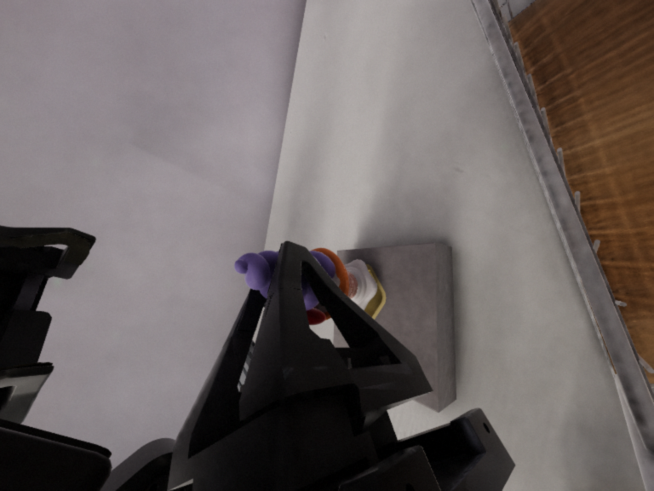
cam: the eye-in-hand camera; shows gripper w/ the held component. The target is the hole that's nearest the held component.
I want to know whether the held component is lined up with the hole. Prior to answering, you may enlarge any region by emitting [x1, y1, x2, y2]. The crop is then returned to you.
[140, 160, 410, 430]
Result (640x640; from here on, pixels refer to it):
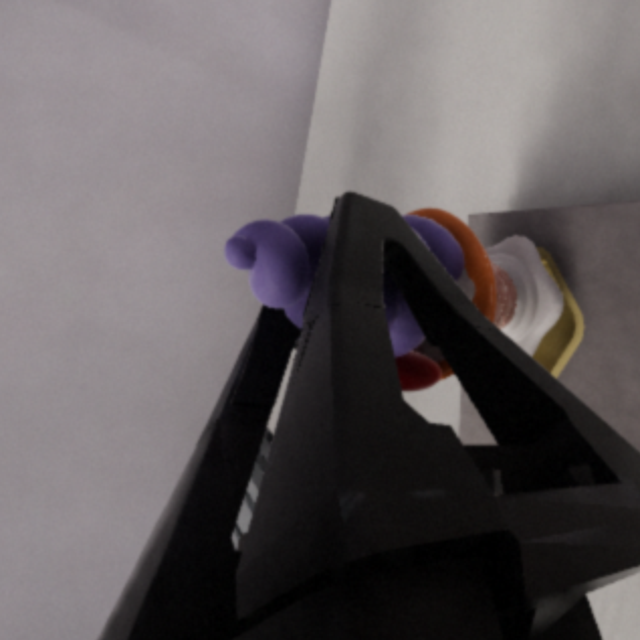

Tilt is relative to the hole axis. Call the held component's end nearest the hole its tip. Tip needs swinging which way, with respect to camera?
Toward the camera.

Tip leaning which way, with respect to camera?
Away from the camera.

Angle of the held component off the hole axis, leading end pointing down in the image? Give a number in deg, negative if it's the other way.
0

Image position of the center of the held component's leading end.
(508,299)

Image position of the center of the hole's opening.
(523,318)

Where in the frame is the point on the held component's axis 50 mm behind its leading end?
(405,295)

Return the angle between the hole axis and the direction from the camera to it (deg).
42 deg

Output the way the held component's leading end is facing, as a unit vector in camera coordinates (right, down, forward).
[0.66, 0.15, 0.74]

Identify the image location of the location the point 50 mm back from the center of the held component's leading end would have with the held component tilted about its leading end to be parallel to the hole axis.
(386,297)

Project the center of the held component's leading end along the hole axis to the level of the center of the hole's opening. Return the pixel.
(523,299)
